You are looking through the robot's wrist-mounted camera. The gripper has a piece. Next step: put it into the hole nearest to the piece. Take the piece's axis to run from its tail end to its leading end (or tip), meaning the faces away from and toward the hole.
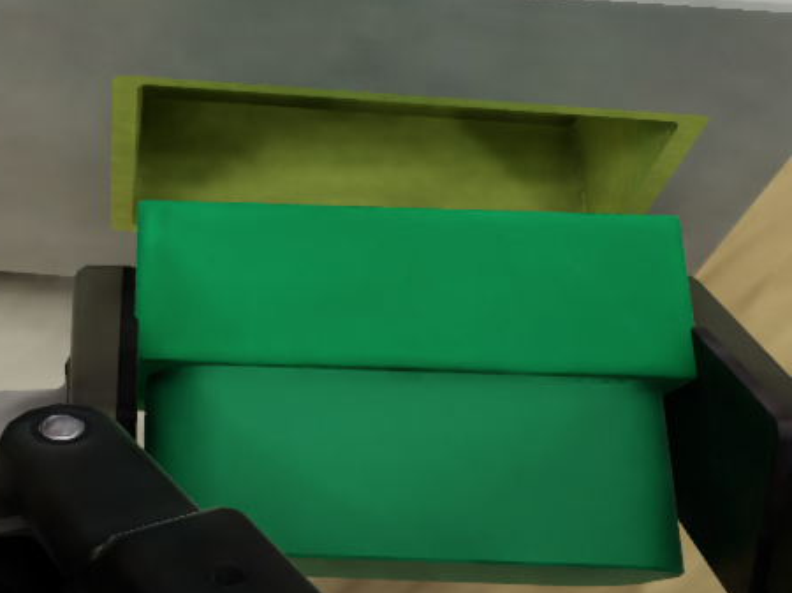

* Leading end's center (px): [384, 247]
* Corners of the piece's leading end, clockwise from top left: [137, 198], [682, 214], [593, 288], [136, 274]
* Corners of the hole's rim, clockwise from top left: [137, 83], [681, 122], [591, 259], [131, 225]
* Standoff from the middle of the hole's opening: 13.2 mm
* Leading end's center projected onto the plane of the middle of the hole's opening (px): [381, 160]
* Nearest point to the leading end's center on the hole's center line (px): [385, 264]

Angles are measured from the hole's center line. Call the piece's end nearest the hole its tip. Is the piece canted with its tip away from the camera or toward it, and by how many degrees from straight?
Tip toward the camera, 12°

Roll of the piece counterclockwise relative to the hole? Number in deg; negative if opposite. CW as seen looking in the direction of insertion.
1

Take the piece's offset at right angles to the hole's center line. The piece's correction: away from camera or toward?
Away from the camera.

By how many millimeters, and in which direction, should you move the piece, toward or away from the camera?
4.5 mm away from the camera

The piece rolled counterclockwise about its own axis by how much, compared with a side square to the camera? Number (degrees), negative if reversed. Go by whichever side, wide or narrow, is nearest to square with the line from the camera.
-11
